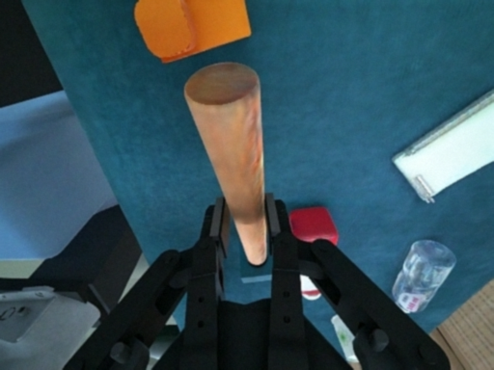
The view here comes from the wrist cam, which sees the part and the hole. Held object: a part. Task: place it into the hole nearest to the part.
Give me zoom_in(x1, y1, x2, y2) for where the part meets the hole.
zoom_in(210, 190, 310, 290)
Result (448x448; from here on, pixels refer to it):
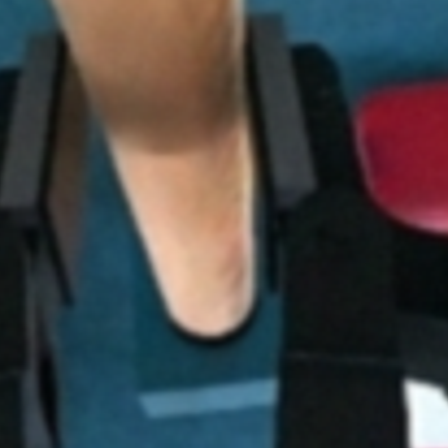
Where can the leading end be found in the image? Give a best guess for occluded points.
(209, 289)
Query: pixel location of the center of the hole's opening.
(210, 299)
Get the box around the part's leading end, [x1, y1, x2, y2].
[164, 246, 253, 336]
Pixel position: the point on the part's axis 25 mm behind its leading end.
(204, 267)
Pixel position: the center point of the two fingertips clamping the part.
(161, 92)
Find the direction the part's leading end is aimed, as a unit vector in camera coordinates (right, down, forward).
[0.09, 0.52, 0.85]
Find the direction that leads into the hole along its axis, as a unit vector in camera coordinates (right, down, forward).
[0.12, 0.63, 0.77]
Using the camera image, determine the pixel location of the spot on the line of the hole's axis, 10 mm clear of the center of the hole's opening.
(208, 287)
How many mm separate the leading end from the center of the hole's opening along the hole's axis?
Hard to tell at this size: about 0 to 25 mm. A closer look would help.
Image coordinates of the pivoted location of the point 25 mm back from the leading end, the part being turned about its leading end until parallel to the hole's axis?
(201, 255)
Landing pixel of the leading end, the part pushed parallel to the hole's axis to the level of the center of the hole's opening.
(213, 308)
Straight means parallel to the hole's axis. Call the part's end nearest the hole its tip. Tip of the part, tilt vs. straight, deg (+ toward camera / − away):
-7.8°
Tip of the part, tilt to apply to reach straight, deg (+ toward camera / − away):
7.8°
